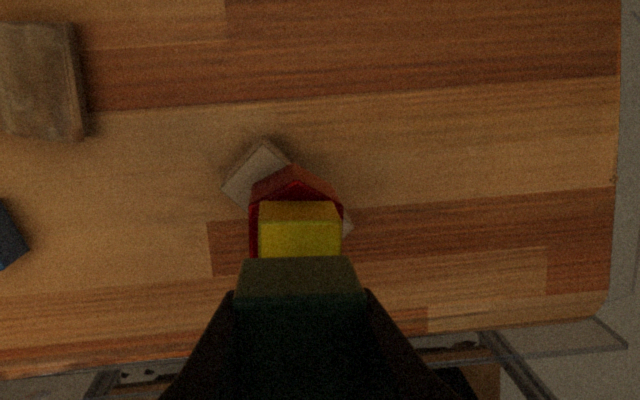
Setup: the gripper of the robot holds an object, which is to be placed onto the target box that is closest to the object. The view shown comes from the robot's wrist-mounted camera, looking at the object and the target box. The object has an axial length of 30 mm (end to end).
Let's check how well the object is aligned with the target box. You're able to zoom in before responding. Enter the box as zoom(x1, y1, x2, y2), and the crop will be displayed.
zoom(180, 120, 450, 390)
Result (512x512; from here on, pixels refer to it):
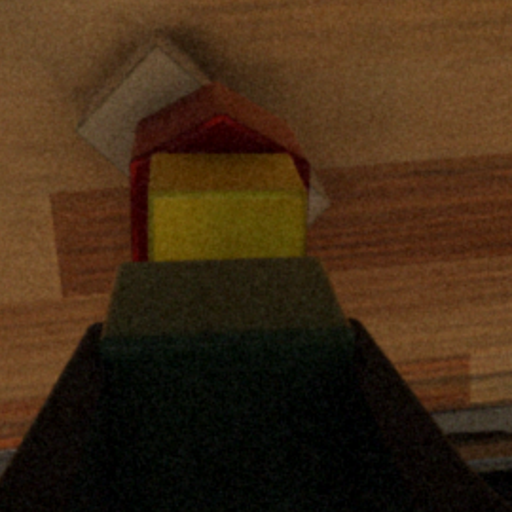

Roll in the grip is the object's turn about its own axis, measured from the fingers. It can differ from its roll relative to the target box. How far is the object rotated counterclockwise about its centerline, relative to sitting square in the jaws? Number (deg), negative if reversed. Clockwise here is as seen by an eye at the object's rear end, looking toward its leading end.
1

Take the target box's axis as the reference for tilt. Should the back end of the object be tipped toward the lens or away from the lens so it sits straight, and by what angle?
Away from the lens, 3°

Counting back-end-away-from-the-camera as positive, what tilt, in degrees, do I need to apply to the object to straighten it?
3 degrees

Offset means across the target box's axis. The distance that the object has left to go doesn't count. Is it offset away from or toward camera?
Toward

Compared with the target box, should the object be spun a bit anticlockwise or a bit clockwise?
clockwise

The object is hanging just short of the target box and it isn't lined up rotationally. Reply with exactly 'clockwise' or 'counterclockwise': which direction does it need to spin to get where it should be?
clockwise

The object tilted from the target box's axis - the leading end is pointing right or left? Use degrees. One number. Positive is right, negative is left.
0
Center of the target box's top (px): (228, 269)
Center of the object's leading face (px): (221, 352)
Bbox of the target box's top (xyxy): [148, 191, 310, 345]
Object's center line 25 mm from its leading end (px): (228, 432)
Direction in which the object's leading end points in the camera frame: [-0.07, -0.19, 0.98]

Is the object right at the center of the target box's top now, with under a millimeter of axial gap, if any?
No
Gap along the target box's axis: 38 mm
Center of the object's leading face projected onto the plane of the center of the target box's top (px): (212, 260)
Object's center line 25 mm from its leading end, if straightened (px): (231, 442)
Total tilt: 3°
